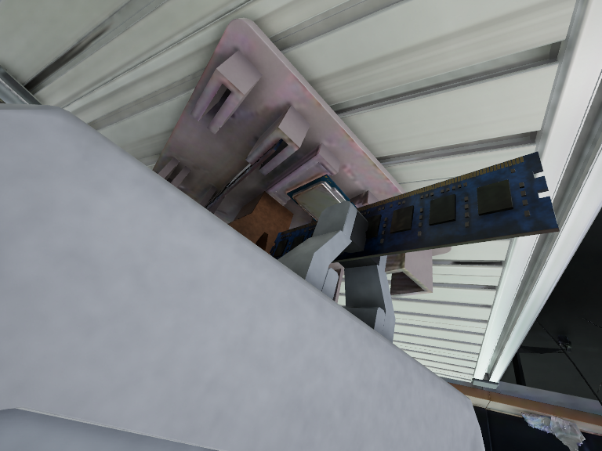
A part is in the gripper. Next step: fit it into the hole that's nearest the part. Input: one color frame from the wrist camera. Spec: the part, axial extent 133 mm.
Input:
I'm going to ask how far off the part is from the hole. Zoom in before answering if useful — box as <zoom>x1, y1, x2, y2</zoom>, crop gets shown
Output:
<zoom>200, 120, 420, 340</zoom>
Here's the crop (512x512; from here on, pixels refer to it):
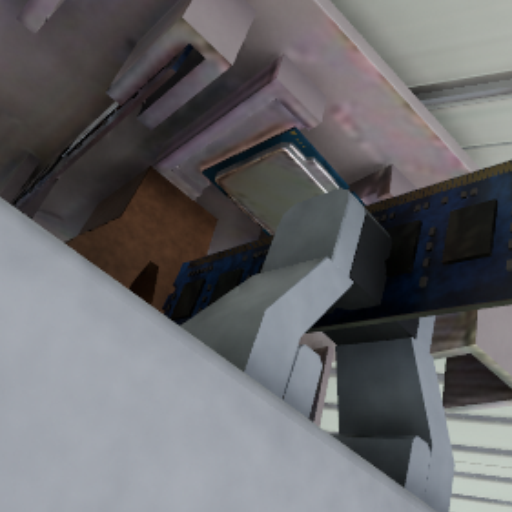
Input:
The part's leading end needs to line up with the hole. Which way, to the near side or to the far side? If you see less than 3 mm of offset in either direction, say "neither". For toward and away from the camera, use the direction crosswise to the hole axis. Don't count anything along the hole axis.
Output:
Far side
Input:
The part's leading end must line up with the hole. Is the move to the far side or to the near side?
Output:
Far side
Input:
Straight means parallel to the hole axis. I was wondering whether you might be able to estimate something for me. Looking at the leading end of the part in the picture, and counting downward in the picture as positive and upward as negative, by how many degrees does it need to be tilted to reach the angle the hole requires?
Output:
+5.3°
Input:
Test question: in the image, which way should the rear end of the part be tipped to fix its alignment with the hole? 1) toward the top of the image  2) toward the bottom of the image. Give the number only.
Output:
1
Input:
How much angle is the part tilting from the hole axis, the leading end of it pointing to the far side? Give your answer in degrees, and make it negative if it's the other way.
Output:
+1.6
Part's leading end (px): (164, 307)
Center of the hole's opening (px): (134, 309)
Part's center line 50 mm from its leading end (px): (295, 276)
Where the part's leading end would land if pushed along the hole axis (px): (128, 322)
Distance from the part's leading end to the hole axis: 4.8 mm
